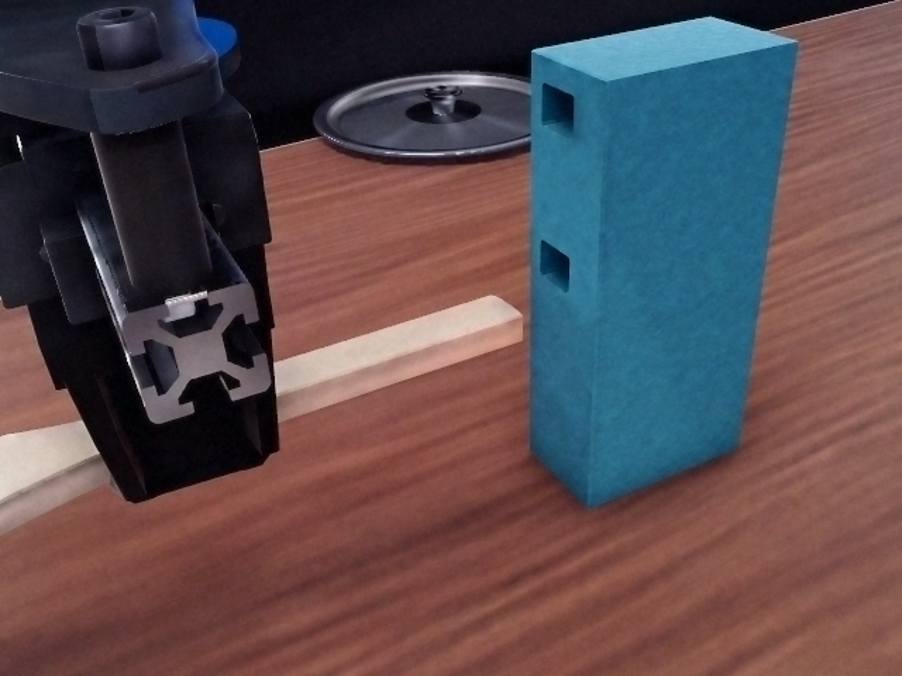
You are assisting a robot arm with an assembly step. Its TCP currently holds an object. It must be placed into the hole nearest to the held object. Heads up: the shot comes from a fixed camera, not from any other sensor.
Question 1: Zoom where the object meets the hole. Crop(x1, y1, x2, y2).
crop(370, 210, 680, 520)
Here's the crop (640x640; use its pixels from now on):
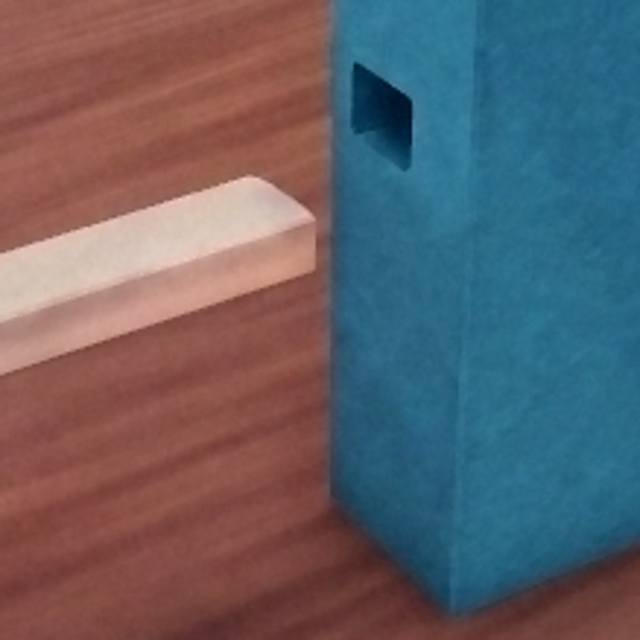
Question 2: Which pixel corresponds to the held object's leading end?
(293, 220)
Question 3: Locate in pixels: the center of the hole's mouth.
(381, 117)
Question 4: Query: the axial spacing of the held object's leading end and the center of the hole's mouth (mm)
9.9 mm
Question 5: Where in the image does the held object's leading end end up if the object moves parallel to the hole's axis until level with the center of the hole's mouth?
(398, 188)
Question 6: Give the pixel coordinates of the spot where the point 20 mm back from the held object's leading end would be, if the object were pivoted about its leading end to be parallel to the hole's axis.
(64, 291)
